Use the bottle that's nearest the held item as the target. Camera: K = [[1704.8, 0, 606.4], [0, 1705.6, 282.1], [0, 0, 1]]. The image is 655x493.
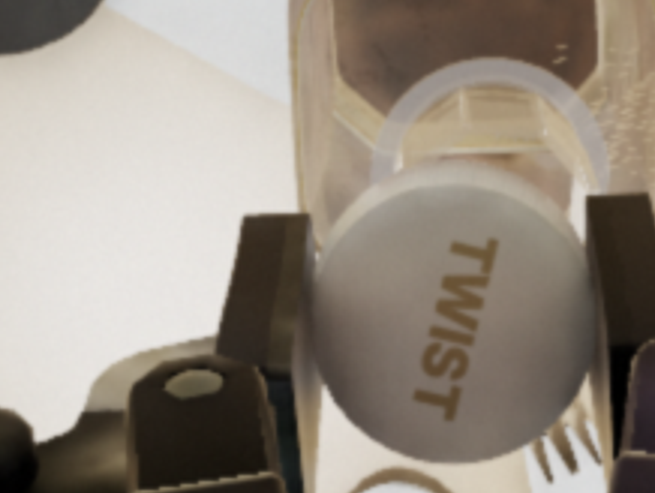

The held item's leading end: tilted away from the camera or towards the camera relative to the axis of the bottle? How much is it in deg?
14° away

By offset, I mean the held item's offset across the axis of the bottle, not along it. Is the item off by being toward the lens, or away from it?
Away from the lens, 2.0 mm.

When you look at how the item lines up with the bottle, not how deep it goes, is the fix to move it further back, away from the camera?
No

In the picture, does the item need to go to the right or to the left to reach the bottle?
It needs to go to the right.

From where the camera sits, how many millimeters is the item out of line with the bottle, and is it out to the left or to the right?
6.3 mm, to the left
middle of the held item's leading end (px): (453, 298)
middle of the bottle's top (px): (498, 221)
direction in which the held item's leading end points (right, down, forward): [-0.09, -0.11, 0.99]
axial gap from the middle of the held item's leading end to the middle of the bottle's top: 20.9 mm
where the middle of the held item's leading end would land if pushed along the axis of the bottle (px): (450, 240)
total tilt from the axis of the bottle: 14°
